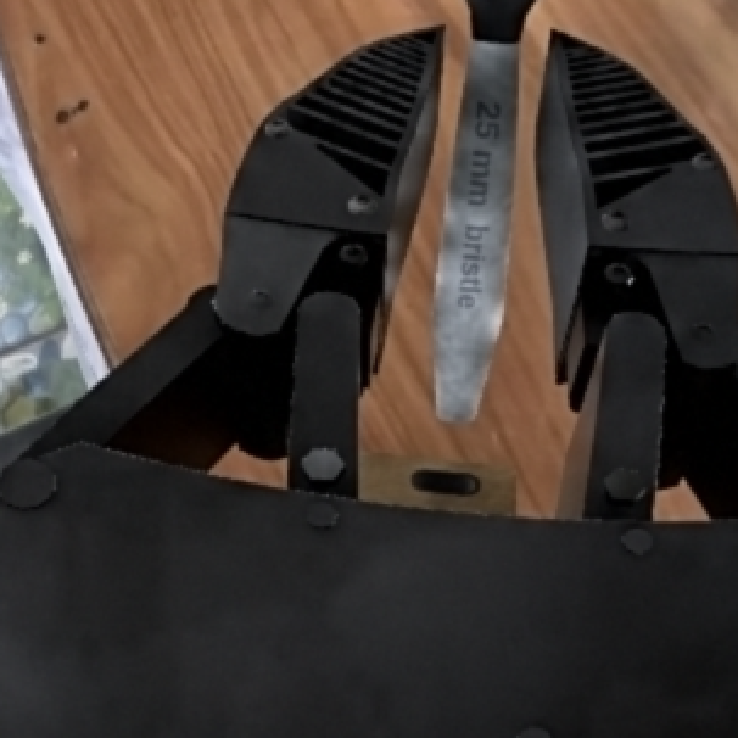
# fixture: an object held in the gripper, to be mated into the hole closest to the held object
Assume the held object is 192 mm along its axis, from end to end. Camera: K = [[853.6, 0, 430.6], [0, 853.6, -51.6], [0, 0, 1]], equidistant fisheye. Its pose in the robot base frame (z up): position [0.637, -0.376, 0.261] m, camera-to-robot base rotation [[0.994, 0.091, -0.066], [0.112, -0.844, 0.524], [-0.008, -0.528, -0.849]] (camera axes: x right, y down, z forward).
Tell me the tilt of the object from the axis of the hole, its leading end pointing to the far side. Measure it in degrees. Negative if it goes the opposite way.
12

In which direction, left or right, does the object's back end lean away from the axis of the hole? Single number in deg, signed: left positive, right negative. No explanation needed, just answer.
0

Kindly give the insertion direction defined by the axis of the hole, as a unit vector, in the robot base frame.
[0.00, -0.86, -0.52]

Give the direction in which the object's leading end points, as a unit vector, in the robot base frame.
[0.01, -0.73, -0.68]

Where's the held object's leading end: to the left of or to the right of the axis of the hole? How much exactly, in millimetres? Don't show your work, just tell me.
0.3 mm right

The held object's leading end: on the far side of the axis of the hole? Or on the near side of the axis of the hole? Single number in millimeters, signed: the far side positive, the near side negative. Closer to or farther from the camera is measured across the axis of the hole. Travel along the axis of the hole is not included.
0.4

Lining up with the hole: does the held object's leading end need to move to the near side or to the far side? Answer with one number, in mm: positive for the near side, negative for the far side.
0.4

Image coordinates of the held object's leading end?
(455, 414)

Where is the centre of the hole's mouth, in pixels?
(445, 482)

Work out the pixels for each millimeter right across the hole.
4.1

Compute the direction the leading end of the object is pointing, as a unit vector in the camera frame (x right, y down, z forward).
[-0.07, 0.98, 0.19]

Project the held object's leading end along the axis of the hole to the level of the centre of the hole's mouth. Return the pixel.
(447, 481)

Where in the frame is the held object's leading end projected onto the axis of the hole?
(454, 414)

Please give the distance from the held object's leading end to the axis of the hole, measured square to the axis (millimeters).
0.6
